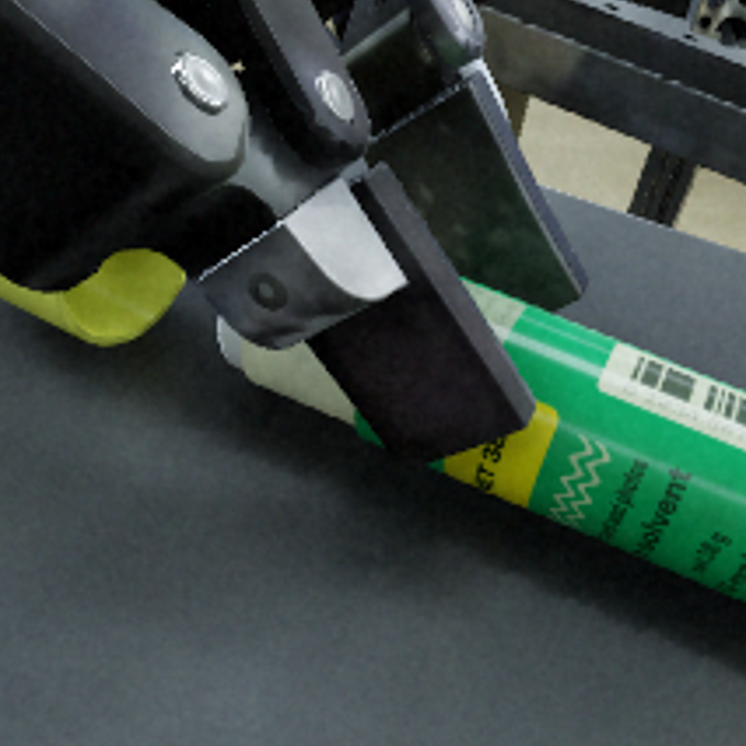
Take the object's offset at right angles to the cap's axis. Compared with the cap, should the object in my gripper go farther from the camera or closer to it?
It should go closer to the camera.
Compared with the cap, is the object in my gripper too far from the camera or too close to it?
It's too far from the camera.
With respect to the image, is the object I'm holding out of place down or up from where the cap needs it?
up
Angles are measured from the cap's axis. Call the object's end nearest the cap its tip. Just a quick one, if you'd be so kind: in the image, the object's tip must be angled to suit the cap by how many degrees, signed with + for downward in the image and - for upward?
-3°
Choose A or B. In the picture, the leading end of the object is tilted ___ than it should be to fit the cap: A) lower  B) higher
A
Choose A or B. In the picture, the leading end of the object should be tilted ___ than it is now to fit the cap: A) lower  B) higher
B
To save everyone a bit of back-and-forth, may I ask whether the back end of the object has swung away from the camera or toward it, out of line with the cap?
Away
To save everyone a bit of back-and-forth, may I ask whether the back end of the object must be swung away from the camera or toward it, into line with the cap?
Toward
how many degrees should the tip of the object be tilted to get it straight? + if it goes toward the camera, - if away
-3°
